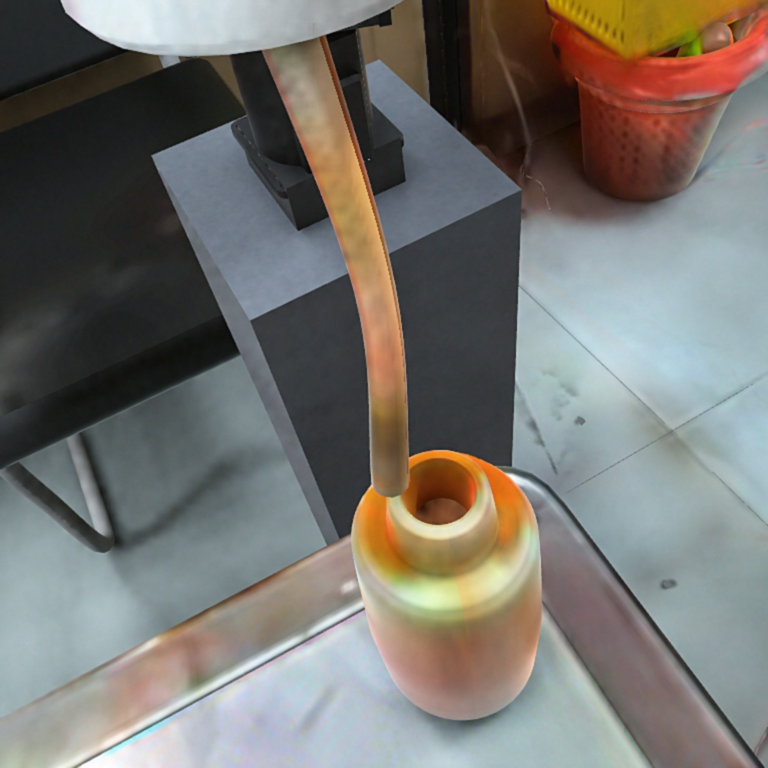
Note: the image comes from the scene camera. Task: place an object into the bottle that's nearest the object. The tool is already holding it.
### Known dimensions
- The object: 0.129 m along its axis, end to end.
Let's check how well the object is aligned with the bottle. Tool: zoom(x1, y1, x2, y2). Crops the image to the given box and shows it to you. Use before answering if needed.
zoom(290, 380, 540, 630)
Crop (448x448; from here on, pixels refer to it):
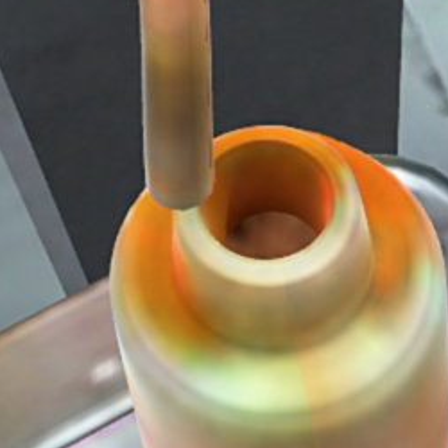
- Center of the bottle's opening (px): [265, 199]
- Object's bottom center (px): [181, 186]
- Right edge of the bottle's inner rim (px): [330, 187]
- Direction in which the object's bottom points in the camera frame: [0.12, 0.64, 0.76]
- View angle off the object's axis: 33.2°
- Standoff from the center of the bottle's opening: 13.3 mm
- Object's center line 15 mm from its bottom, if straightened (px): [163, 109]
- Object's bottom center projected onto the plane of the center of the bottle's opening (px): [195, 243]
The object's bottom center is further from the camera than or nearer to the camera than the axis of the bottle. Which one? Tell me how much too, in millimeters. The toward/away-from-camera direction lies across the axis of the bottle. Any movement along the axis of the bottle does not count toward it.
Nearer, 3.7 mm
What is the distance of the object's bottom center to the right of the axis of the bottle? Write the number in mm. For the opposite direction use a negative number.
-8.4
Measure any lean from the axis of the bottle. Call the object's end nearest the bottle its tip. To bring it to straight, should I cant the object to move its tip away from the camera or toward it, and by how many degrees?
Tip away from the camera, 4.5°
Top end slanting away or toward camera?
away
